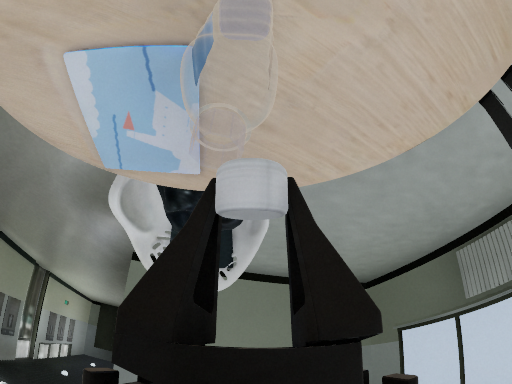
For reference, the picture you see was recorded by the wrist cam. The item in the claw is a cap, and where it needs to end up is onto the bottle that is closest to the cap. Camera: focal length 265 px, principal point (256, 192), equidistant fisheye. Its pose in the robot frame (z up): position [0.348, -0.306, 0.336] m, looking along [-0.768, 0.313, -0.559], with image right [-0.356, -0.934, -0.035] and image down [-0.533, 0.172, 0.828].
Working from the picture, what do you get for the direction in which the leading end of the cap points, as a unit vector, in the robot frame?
[0.33, -0.10, -0.94]

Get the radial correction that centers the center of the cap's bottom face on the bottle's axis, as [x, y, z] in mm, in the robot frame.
[9.2, 15.4, 0.0]

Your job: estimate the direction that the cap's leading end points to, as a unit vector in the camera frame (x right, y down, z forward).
[0.01, -0.97, 0.24]

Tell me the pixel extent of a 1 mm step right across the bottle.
2.1

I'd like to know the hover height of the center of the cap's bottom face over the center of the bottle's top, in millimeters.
7 mm

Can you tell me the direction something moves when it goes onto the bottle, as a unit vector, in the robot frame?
[0.00, 0.00, -1.00]

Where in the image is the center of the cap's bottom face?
(251, 168)

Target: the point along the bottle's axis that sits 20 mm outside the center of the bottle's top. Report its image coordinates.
(209, 186)

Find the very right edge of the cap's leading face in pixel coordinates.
(285, 170)

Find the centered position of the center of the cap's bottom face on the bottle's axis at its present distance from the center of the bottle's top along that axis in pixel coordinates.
(213, 163)

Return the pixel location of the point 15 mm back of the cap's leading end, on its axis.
(251, 200)

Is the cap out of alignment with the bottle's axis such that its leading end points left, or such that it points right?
Left

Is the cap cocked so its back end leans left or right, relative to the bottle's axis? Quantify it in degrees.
Right, 4°

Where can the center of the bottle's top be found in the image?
(215, 152)

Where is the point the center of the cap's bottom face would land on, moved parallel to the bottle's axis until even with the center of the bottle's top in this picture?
(252, 157)

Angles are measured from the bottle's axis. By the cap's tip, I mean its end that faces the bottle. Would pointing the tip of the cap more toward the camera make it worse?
Yes

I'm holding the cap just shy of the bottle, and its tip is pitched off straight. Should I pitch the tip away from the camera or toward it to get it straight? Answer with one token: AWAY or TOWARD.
AWAY

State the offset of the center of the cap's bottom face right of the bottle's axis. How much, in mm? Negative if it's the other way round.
18

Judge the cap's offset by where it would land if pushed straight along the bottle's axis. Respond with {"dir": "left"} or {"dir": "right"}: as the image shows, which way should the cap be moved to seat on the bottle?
{"dir": "left"}
